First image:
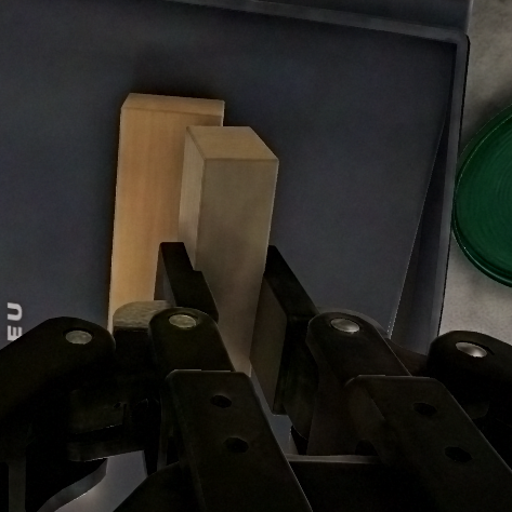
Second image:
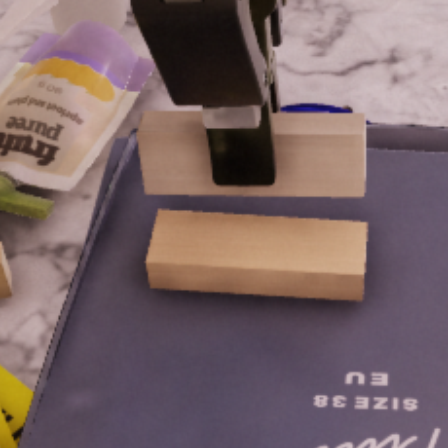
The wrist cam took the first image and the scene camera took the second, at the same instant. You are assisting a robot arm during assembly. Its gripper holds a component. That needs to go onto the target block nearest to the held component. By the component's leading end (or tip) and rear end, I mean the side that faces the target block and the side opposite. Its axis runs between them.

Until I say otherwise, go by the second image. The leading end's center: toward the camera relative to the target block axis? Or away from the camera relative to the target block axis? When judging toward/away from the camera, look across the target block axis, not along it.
away

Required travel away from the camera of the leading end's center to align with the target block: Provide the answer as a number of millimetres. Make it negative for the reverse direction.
-12.5

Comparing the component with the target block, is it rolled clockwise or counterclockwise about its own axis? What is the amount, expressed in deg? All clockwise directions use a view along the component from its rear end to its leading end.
1° counterclockwise

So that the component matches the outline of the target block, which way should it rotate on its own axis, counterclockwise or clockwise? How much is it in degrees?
1° clockwise

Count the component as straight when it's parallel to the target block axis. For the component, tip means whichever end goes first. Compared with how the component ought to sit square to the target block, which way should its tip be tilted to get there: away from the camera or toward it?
Away from the camera

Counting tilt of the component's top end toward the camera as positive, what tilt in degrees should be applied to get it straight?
12°

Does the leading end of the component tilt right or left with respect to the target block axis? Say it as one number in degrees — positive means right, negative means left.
1
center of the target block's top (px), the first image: (159, 247)
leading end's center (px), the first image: (203, 275)
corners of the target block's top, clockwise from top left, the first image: (119, 105), (225, 114), (193, 369), (104, 356)
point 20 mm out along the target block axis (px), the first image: (151, 283)
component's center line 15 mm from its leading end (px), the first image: (214, 305)
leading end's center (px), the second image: (256, 184)
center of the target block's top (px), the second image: (258, 241)
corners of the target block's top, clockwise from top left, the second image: (157, 207), (367, 220), (364, 276), (144, 262)
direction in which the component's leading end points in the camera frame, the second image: [0.00, 0.80, 0.60]
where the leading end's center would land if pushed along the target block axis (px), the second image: (258, 215)
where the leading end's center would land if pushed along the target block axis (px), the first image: (206, 247)
